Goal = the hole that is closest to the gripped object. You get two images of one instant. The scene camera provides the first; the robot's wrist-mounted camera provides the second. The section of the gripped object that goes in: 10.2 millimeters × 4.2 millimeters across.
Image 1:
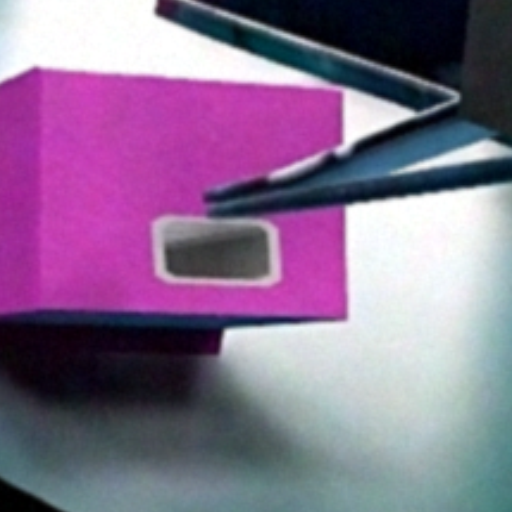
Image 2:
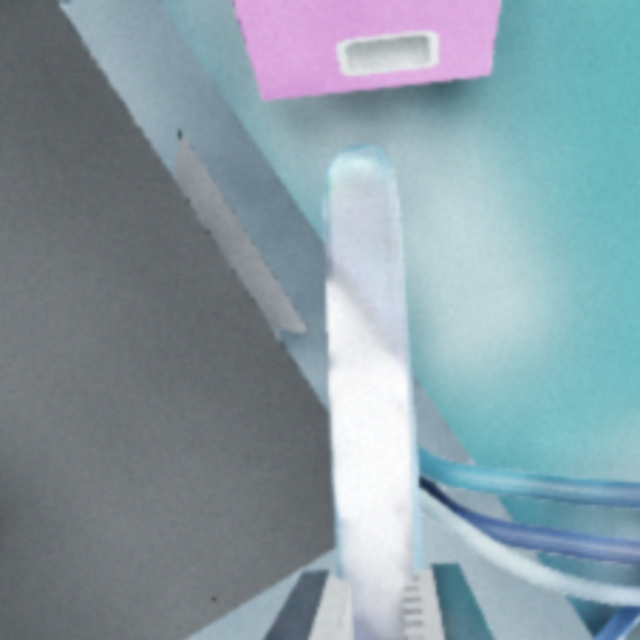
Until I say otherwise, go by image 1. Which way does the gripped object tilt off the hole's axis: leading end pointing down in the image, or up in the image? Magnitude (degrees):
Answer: Down, 1°
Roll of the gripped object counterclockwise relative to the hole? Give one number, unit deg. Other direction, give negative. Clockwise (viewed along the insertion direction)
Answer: 9
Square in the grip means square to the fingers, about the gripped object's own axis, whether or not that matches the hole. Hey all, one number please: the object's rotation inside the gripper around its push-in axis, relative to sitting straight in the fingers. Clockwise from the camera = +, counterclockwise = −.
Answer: -10°
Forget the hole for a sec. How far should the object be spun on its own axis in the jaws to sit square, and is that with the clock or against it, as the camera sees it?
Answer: 10 degrees with the clock
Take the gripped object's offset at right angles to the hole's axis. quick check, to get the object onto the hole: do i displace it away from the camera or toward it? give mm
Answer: away from the camera, 4.2 mm
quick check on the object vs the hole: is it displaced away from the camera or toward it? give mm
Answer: toward the camera, 4.2 mm
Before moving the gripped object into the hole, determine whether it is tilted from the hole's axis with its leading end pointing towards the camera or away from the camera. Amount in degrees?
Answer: 0°
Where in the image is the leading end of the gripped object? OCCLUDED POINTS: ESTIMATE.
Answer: (236, 202)
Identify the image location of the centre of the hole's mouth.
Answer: (217, 250)
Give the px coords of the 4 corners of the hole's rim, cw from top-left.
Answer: (163, 220), (269, 225), (270, 280), (163, 276)
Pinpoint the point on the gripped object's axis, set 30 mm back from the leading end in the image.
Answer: (406, 162)
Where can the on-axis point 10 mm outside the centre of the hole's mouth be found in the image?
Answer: (263, 243)
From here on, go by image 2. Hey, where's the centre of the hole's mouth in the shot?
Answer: (388, 54)
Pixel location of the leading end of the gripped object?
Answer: (357, 152)
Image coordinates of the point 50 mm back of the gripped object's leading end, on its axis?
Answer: (380, 531)
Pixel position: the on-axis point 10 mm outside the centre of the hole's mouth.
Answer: (393, 128)
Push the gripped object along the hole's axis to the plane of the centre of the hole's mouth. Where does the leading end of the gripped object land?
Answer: (349, 40)
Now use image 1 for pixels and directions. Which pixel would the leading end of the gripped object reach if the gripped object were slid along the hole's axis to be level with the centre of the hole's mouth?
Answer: (170, 216)
